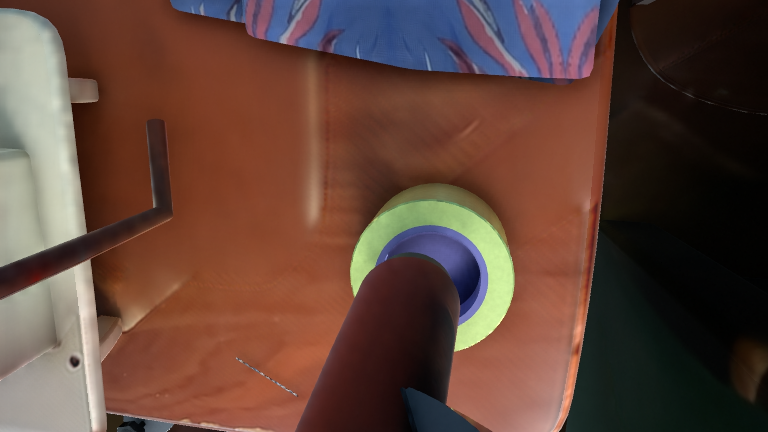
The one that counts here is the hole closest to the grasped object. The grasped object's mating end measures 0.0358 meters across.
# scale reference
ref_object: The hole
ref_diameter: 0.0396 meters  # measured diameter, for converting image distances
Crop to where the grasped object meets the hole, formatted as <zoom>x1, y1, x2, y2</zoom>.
<zoom>240, 62, 610, 432</zoom>
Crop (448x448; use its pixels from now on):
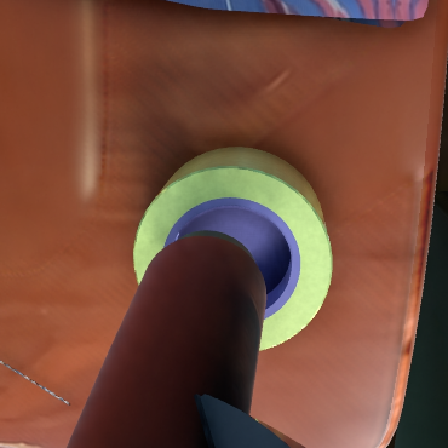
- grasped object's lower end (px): [208, 279]
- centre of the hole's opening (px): [230, 263]
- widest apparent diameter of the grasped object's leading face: 102 px
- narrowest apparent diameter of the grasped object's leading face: 95 px
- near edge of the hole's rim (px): [244, 207]
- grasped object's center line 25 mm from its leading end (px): [197, 313]
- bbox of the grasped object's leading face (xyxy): [158, 230, 259, 327]
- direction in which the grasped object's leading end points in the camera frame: [0.17, -0.21, 0.96]
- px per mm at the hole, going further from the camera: 2.9
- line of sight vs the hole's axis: 21°
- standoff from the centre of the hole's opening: 11.7 mm
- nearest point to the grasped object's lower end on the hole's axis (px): [227, 277]
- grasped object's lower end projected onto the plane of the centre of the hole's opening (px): [212, 265]

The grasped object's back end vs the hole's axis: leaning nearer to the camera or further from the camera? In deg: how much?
nearer, 1°

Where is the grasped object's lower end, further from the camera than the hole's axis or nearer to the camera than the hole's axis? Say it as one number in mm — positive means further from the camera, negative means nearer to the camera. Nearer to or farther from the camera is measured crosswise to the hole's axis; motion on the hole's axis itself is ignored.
+2.3

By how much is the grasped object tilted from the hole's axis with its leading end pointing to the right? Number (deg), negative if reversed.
0

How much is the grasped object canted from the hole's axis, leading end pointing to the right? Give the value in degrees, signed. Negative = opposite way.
0
